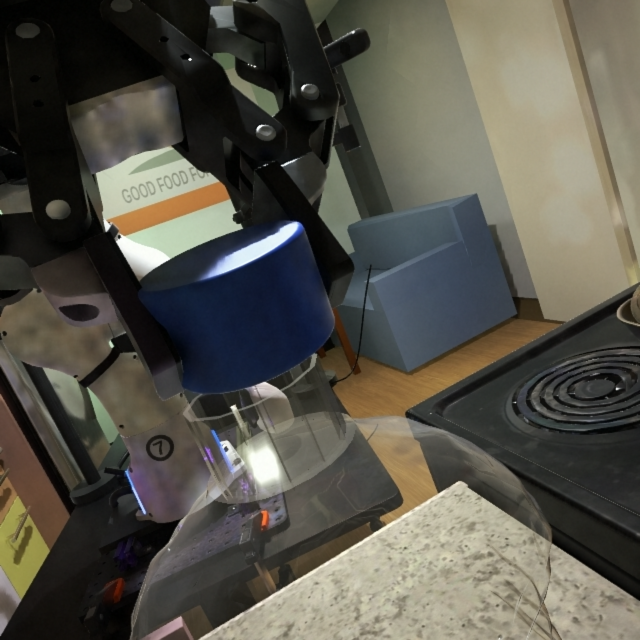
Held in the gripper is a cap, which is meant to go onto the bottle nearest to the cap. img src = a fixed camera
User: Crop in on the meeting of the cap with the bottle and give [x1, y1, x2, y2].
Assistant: [90, 180, 420, 510]
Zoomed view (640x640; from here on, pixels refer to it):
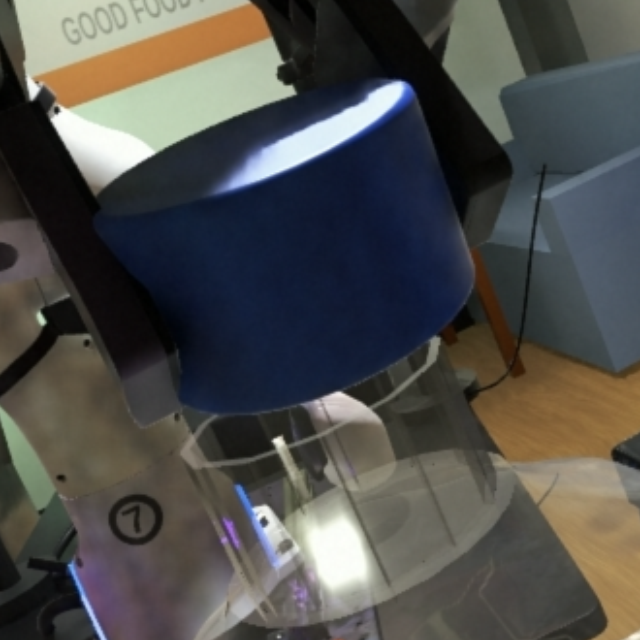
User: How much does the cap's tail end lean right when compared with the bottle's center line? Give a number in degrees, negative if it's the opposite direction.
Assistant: 0.3
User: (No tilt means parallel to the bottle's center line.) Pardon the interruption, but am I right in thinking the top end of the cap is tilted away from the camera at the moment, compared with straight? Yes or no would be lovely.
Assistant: No
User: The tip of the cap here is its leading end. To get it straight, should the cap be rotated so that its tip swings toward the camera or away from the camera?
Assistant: Toward the camera
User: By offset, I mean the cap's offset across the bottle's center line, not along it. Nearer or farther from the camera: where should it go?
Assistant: nearer
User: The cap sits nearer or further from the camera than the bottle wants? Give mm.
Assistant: Further, 2 mm.
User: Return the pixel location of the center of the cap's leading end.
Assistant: [325, 325]
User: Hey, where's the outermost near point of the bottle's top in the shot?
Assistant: [326, 434]
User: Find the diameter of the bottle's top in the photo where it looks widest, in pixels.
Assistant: 283 px
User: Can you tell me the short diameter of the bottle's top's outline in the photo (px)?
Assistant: 74 px
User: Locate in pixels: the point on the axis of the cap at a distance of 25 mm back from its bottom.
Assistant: [250, 150]
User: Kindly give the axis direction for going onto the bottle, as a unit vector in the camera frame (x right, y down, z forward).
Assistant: [0.37, 0.91, 0.20]
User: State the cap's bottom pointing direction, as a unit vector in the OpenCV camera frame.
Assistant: [0.32, 0.87, 0.37]
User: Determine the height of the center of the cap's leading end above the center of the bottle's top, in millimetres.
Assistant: 7 mm
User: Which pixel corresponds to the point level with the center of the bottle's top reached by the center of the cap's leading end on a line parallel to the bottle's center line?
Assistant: [346, 374]
